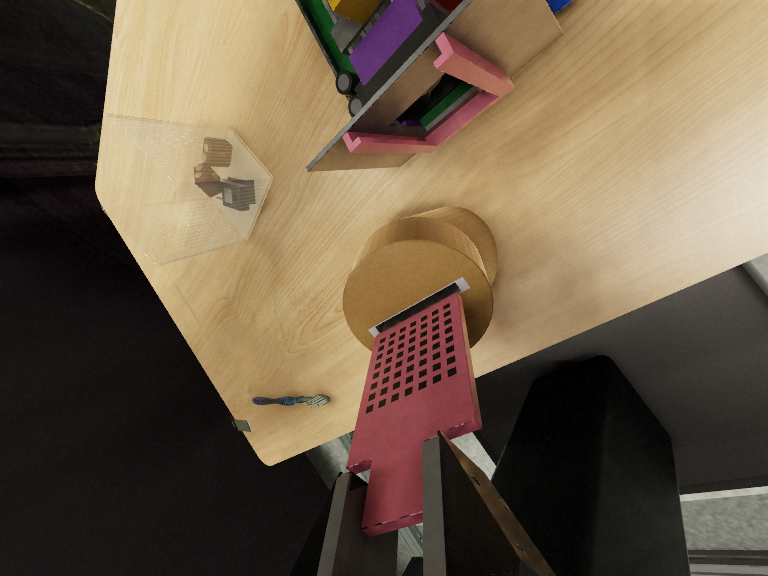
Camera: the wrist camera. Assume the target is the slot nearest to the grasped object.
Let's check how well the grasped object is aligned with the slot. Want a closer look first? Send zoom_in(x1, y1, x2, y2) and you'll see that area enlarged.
zoom_in(160, 116, 620, 576)
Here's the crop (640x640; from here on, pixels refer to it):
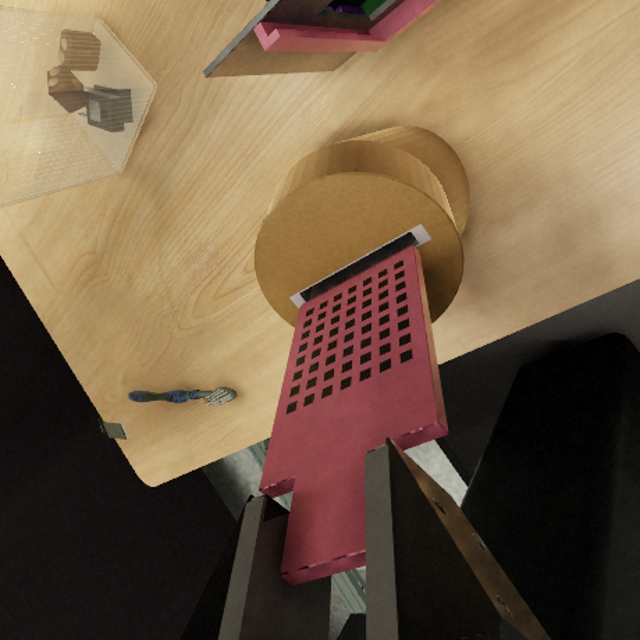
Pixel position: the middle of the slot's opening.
(356, 269)
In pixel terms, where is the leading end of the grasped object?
(356, 278)
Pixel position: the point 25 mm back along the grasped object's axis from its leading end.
(354, 316)
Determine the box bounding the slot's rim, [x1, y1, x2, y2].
[298, 231, 419, 304]
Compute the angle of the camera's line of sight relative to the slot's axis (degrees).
34
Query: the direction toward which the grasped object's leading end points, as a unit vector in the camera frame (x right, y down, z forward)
[0.11, -0.48, 0.87]
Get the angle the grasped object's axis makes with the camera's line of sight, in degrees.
34
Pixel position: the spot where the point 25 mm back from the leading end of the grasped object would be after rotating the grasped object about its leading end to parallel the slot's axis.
(355, 317)
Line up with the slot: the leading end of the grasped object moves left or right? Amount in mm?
0 mm
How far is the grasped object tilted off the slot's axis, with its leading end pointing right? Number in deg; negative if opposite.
+1
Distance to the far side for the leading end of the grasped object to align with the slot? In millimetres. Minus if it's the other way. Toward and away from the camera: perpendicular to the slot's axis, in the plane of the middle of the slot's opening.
+3
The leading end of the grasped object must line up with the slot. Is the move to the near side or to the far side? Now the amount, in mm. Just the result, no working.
3 mm to the far side
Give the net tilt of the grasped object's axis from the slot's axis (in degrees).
1
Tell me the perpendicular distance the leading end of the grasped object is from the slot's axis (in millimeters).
3
